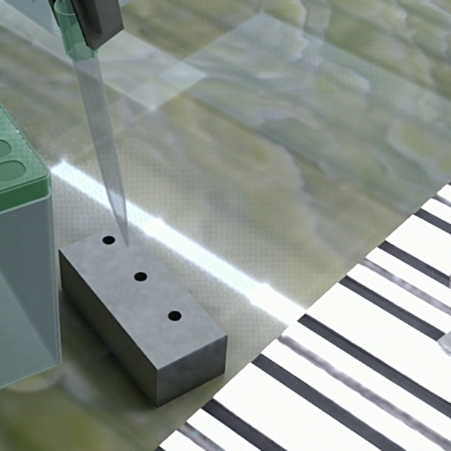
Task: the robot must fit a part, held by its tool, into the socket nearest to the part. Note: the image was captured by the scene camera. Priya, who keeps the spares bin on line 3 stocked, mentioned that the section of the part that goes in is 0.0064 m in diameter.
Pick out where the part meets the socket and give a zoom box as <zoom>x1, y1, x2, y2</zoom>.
<zoom>60, 190, 180, 310</zoom>
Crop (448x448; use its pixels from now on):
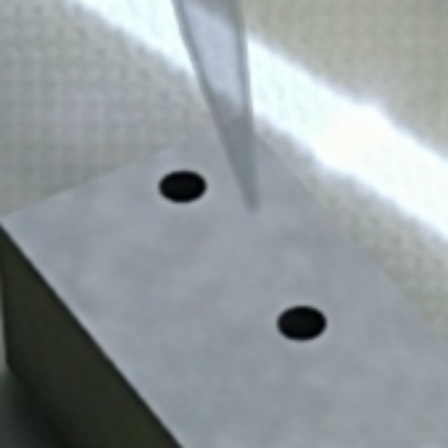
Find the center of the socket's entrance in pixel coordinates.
(301, 323)
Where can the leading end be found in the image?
(254, 209)
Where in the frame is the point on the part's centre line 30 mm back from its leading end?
(220, 61)
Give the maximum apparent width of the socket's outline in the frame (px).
51 px
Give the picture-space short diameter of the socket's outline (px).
36 px
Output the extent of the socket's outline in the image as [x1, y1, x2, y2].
[276, 305, 327, 341]
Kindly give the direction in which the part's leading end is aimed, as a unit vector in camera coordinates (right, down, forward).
[0.08, 0.66, 0.75]
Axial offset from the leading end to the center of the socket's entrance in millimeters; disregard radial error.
25.9 mm
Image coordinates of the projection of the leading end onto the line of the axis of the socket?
(300, 191)
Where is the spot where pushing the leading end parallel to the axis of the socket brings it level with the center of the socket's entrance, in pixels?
(256, 341)
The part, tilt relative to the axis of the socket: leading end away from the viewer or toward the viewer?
Away
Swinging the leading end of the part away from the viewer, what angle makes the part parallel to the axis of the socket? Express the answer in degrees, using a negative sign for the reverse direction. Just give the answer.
-5
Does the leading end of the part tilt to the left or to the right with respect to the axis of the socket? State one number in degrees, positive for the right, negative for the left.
8
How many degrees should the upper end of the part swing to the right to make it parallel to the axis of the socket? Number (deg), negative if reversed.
8
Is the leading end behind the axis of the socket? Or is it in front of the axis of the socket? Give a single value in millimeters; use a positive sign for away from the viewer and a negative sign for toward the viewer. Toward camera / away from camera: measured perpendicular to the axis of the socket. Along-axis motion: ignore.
-3.3
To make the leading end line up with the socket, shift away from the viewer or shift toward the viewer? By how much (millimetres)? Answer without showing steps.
Away, 3.3 mm
